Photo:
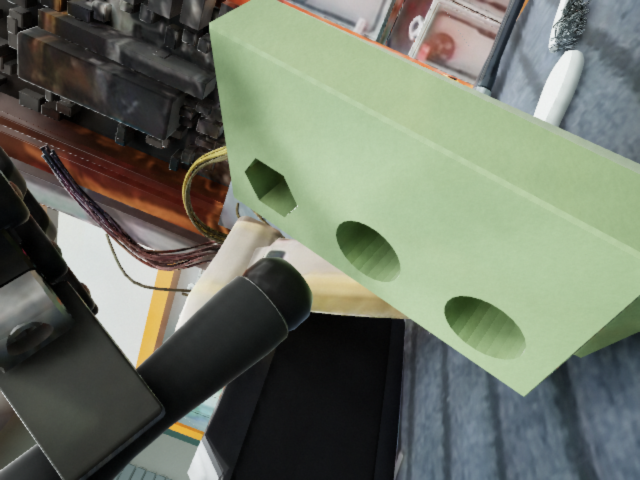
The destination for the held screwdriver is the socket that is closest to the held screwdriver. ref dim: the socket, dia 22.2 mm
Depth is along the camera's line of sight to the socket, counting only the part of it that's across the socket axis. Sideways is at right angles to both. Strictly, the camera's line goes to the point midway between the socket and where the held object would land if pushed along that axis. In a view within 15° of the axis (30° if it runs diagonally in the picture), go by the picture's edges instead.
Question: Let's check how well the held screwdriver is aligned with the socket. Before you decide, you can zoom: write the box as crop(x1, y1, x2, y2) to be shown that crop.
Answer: crop(130, 60, 490, 420)
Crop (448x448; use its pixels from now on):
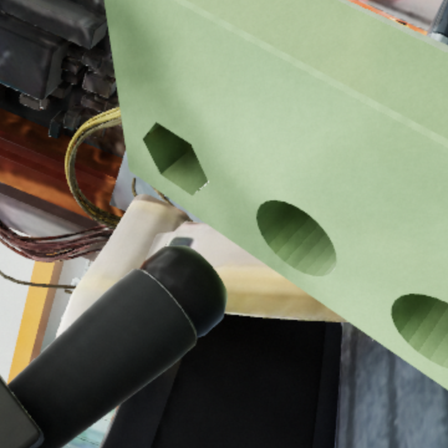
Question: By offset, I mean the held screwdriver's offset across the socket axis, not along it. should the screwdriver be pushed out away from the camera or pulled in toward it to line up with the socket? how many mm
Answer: pulled in toward the camera, 6.5 mm
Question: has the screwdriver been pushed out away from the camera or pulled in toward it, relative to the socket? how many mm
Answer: pushed out away from the camera, 6.5 mm
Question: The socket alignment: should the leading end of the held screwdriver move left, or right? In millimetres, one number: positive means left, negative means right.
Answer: -9.4
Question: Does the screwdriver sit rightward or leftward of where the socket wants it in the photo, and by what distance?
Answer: Leftward, 9.4 mm
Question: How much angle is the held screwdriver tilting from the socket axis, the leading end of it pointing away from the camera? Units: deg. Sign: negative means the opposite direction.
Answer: -4.5
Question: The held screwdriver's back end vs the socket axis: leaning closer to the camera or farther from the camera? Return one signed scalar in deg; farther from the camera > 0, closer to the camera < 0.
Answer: +4.5
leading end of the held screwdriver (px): (207, 269)
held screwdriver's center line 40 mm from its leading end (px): (61, 392)
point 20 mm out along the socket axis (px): (240, 297)
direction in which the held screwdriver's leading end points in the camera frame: [0.71, -0.58, 0.41]
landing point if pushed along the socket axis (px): (255, 221)
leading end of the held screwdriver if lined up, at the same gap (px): (247, 290)
